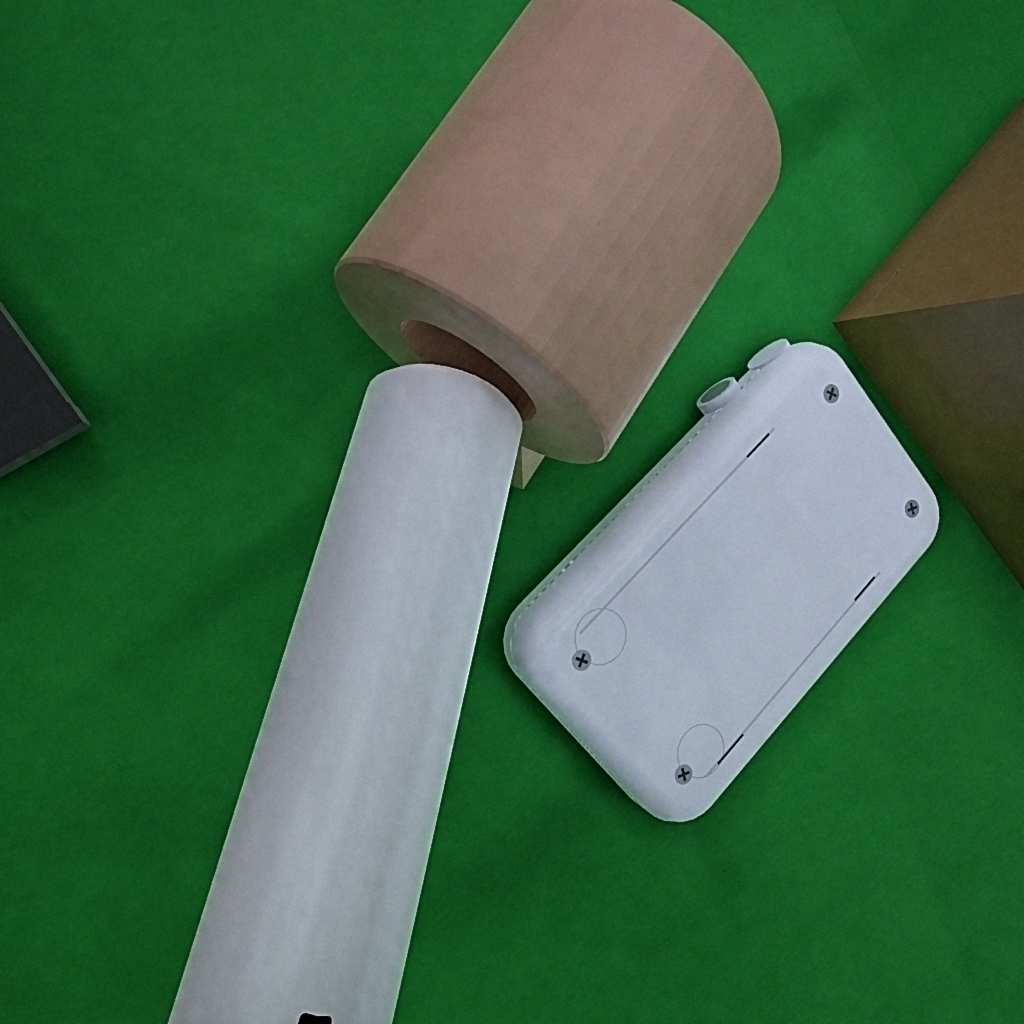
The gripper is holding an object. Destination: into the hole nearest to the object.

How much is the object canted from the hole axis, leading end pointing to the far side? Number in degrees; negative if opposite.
18
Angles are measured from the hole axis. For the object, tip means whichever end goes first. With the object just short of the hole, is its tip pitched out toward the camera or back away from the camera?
Back away from the camera
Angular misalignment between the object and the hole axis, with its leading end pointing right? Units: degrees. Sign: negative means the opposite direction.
-17
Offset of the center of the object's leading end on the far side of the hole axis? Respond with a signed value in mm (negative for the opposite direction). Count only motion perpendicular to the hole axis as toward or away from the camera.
-0.2
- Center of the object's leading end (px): (447, 404)
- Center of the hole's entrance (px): (468, 372)
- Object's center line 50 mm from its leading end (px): (359, 729)
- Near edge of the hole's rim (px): (482, 352)
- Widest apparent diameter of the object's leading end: 158 px
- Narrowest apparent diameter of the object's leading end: 78 px
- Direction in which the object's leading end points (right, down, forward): [0.20, -0.90, 0.40]
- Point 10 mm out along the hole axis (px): (432, 424)
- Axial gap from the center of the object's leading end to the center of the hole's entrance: 6.2 mm
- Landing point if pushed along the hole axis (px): (468, 372)
